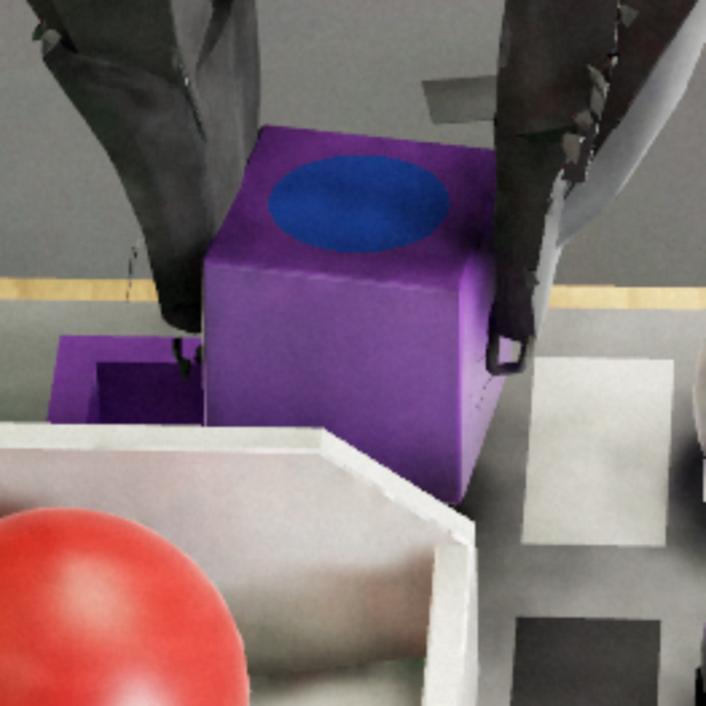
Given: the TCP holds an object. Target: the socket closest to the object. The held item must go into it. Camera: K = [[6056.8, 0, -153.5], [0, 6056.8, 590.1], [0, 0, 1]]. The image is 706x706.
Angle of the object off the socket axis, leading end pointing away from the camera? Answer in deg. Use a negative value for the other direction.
-6

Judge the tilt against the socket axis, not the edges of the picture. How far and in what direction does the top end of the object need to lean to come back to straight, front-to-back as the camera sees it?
6° toward the camera

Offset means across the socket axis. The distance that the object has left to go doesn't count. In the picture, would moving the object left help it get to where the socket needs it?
Yes

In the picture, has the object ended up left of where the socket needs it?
No

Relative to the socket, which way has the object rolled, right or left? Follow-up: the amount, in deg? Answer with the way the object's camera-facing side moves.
7° left

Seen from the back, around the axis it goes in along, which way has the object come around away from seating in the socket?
Clockwise

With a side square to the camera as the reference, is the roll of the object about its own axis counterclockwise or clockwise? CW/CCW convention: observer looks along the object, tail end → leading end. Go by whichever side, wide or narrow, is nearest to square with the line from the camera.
clockwise

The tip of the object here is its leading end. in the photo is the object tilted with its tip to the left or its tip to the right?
left

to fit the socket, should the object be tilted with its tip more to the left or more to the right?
right

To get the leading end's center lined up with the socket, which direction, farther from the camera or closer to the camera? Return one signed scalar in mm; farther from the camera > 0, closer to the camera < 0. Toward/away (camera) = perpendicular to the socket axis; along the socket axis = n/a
3

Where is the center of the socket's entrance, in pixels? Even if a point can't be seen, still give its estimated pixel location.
[225, 458]

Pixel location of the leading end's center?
[359, 420]

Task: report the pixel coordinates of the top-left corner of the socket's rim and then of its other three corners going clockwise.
[96, 359], [384, 367], [360, 561], [62, 551]

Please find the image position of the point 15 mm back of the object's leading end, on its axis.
[359, 273]

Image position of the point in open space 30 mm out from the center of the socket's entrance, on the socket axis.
[208, 188]

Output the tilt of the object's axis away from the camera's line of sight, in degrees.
55

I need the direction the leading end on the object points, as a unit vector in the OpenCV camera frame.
[0.05, 0.80, 0.59]

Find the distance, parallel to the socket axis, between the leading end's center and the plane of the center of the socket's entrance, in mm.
6 mm

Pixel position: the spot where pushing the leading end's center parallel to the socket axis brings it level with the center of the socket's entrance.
[362, 472]

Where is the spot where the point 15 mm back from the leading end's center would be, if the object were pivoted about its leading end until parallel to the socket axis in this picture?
[353, 285]
